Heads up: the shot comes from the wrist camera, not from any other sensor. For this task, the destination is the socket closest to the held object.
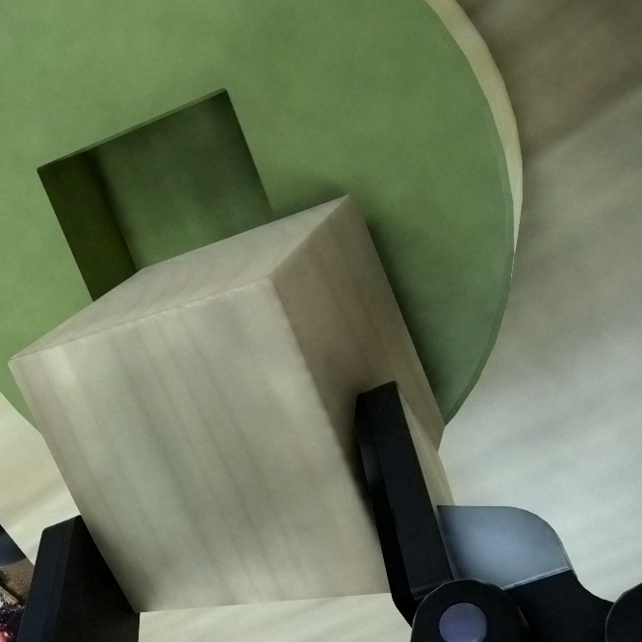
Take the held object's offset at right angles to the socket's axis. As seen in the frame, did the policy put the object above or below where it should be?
Below
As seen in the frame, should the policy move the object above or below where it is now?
Above
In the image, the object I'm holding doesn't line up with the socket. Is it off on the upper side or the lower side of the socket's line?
lower
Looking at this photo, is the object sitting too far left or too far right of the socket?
It's sitting too far right.
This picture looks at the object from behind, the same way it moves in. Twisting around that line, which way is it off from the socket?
Counterclockwise.
